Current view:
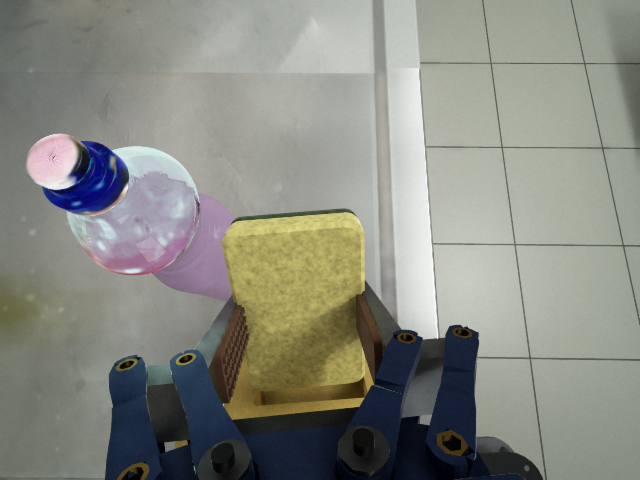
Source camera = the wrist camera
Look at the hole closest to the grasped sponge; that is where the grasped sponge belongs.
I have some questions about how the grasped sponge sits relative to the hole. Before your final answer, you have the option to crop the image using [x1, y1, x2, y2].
[120, 110, 460, 450]
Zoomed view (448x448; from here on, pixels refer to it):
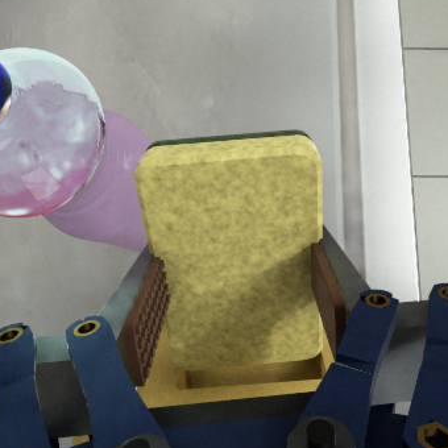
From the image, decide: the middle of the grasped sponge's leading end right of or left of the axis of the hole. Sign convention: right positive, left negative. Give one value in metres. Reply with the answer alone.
-0.0005
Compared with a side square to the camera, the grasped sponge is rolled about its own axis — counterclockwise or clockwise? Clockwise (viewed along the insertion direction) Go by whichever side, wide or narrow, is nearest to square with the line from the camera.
clockwise
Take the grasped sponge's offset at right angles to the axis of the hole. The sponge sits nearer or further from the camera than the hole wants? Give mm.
Further, 2.2 mm.
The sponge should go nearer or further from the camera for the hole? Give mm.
Nearer, 2.2 mm.
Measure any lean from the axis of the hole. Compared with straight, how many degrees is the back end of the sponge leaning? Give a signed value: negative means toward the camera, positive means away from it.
-12.1°
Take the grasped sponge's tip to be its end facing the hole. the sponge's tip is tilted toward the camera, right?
no
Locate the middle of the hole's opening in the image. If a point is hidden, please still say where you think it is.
[251, 366]
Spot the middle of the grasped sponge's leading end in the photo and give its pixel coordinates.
[249, 348]
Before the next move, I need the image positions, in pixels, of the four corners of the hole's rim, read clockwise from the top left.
[183, 355], [319, 344], [328, 378], [174, 390]
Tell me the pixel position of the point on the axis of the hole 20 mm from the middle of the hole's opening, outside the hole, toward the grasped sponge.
[248, 325]
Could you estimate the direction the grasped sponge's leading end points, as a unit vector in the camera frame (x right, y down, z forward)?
[0.06, 0.91, 0.41]
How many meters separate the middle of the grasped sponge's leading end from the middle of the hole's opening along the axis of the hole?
0.0073 m
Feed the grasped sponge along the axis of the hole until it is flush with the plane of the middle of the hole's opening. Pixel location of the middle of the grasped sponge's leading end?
[250, 363]
